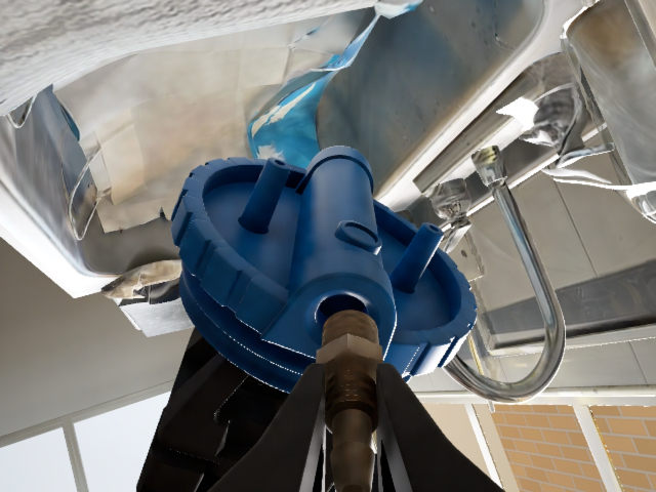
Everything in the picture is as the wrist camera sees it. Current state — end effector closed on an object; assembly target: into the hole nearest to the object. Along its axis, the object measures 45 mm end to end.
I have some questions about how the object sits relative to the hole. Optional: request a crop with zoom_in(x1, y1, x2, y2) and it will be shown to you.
zoom_in(140, 162, 470, 492)
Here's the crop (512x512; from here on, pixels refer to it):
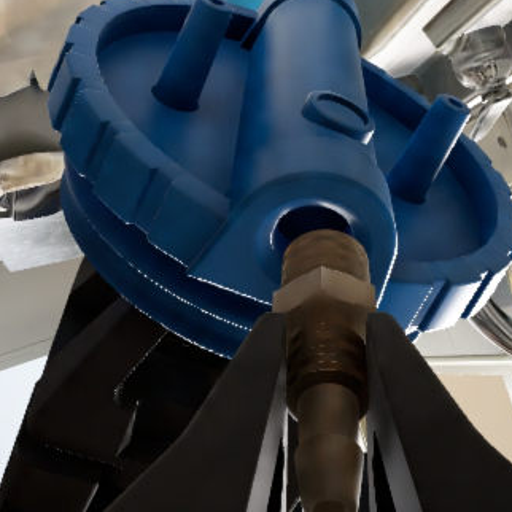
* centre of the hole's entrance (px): (312, 247)
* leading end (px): (325, 262)
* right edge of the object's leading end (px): (368, 261)
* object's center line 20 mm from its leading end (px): (327, 353)
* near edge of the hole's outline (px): (310, 202)
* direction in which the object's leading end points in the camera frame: [0.02, -0.48, 0.88]
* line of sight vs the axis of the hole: 34.9°
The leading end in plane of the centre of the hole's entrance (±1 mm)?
no
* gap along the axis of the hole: 7.3 mm
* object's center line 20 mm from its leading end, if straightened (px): (329, 349)
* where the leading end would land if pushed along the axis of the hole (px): (324, 235)
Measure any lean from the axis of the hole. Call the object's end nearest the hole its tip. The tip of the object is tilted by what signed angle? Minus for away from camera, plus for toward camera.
+1.7°
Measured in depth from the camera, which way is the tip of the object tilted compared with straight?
Toward the camera
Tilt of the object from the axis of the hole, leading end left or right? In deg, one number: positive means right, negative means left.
+0.8
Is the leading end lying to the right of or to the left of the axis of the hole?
right
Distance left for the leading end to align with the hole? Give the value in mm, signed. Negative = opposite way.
+2.0
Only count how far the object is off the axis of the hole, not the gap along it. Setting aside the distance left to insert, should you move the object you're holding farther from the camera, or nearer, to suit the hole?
Farther
